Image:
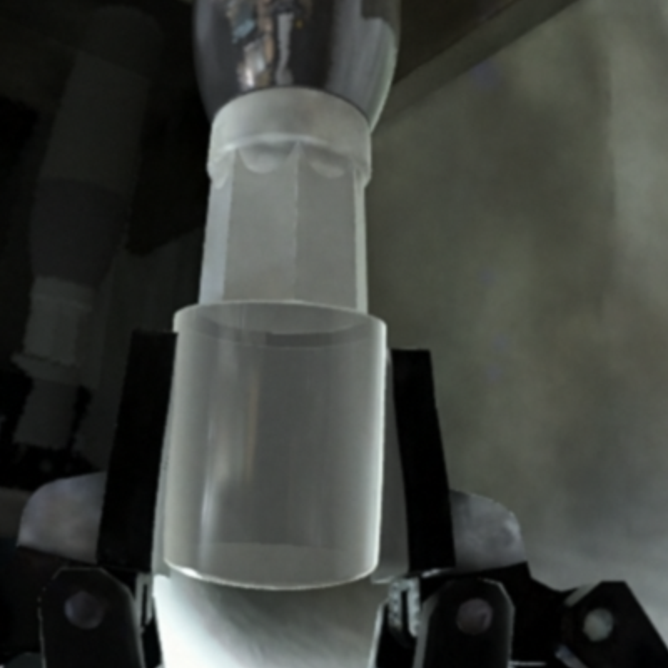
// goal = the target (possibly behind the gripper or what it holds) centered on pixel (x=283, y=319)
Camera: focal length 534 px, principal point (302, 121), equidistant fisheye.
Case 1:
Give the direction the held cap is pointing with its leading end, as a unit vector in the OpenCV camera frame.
[0.03, -0.82, 0.58]

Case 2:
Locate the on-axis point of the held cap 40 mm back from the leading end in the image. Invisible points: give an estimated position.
(269, 560)

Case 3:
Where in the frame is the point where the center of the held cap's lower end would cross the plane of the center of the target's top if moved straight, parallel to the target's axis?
(280, 315)

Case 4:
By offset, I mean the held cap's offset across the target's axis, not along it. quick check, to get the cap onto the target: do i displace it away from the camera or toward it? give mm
away from the camera, 2.9 mm

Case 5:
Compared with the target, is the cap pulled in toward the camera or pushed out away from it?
Pulled in

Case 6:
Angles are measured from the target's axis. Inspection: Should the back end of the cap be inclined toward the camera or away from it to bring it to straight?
The back end should be inclined 2° away from the camera.

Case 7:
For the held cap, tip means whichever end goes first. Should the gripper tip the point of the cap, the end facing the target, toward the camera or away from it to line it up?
Toward the camera

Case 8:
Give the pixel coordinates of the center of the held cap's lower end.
(279, 329)

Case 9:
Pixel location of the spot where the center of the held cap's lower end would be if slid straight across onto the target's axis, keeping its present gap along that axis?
(282, 332)

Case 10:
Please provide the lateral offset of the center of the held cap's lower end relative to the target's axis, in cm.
0.29 cm

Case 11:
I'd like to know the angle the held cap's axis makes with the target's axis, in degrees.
2 deg
